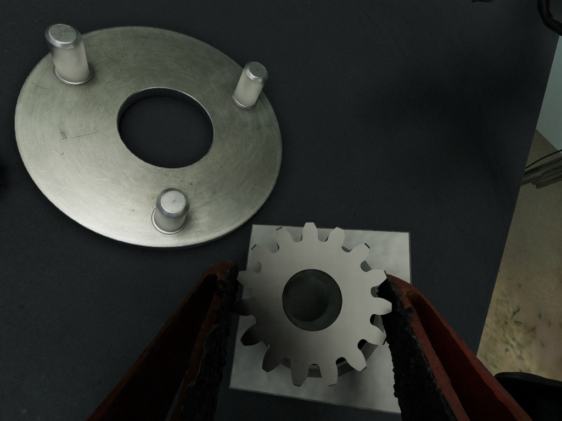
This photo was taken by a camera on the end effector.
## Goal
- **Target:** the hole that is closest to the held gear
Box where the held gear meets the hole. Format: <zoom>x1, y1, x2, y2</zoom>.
<zoom>200, 200, 420, 420</zoom>
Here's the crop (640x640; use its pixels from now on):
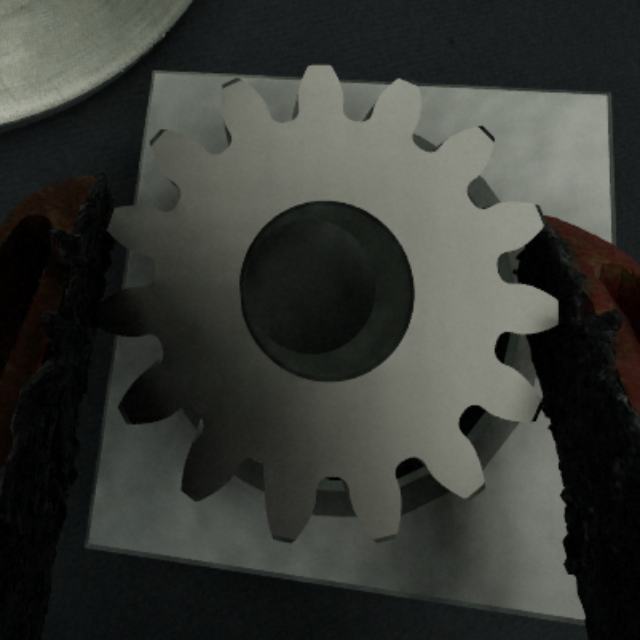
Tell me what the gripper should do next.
Tilt the held gear's rear end 9° left and 7° up in the image, pivoting on its leading end. Shift the held gear 3 mm right and 1 mm down in the image. Then slide it straight in.
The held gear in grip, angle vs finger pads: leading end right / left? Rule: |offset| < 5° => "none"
none
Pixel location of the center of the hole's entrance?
[345, 305]
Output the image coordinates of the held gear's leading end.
[310, 285]
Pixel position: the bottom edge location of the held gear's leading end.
[314, 483]
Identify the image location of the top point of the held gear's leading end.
[306, 105]
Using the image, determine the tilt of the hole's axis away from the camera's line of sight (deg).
6°
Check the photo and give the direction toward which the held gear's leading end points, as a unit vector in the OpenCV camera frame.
[0.02, 0.25, 0.97]
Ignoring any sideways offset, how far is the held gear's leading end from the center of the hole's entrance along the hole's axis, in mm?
Hard to tell from nearly end-on: roughly 7 to 21 mm. A side view would help.
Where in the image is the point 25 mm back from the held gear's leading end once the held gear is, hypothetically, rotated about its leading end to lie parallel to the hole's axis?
[283, 255]
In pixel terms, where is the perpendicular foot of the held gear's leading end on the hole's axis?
[336, 294]
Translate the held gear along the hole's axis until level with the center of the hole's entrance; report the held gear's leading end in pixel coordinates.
[321, 297]
